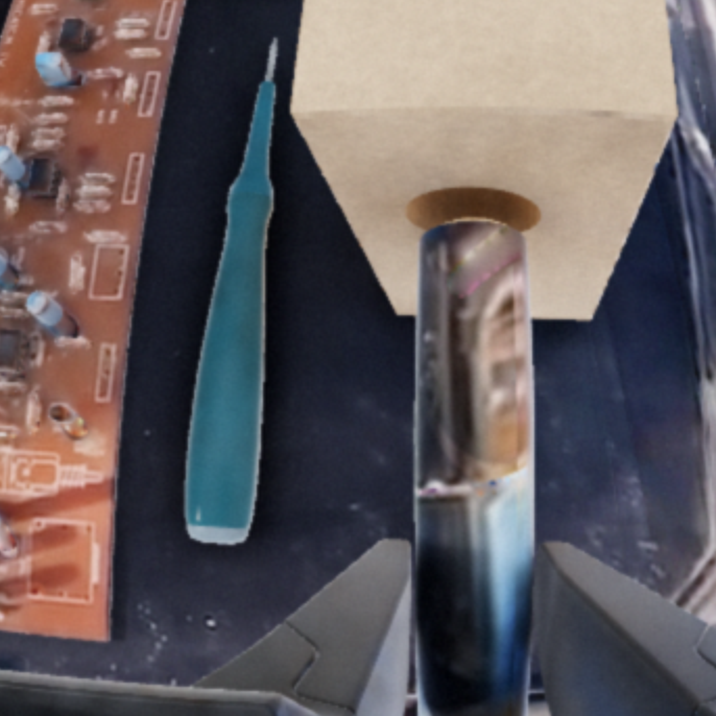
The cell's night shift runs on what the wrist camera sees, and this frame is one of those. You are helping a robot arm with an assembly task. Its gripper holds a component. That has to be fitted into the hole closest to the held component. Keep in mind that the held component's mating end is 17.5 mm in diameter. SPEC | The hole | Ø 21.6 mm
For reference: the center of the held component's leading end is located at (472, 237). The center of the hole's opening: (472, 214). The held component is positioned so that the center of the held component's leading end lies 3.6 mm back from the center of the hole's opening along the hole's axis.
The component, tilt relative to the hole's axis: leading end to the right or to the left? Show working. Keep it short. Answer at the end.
Leading end at (472, 237)
50 mm back along its center line: (474, 557)
If it were straight, that would be at (461, 557)
The difference has a component of 12.2 px to the right
At about 6.82 px/mm, that's 12.2 / 6.82 = 1.8 mm
Its back end leans asin(1.8 / 50) = 2° that way, so its leading end points to the left
Answer: left
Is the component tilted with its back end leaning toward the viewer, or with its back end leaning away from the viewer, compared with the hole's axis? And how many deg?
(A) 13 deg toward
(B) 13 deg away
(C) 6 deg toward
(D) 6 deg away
C
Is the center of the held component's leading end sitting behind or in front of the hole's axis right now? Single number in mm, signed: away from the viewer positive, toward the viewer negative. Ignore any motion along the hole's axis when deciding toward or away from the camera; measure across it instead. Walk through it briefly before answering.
Leading end at (472, 237), hole at (472, 214)
Gap along the axis ≈ 3.6 mm
Pushed straight in, it lands at (473, 216)
Its miss has a component of 1.5 px away from the viewer
Scale that way ≈ 2.35 px/mm
Offset = 1.5 / 2.35 = 0.6 mm
Answer: 0.6
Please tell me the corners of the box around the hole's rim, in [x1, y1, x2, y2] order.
[404, 186, 541, 238]
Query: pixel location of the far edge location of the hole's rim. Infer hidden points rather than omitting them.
(472, 238)
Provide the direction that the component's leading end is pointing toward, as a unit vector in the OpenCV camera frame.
[0.01, -0.99, 0.16]
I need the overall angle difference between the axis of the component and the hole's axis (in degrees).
6
